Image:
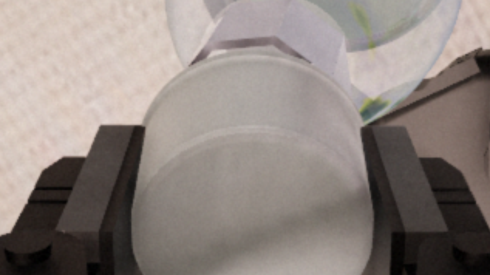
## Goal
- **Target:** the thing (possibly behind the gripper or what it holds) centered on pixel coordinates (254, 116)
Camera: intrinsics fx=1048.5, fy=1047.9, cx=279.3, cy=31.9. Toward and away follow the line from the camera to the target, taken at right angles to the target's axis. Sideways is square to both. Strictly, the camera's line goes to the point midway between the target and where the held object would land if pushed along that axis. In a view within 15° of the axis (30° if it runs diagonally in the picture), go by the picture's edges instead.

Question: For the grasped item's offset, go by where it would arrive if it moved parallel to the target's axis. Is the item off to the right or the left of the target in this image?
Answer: The right

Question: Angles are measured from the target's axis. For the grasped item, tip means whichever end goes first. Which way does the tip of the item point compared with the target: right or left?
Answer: Left

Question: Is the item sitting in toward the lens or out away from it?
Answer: out
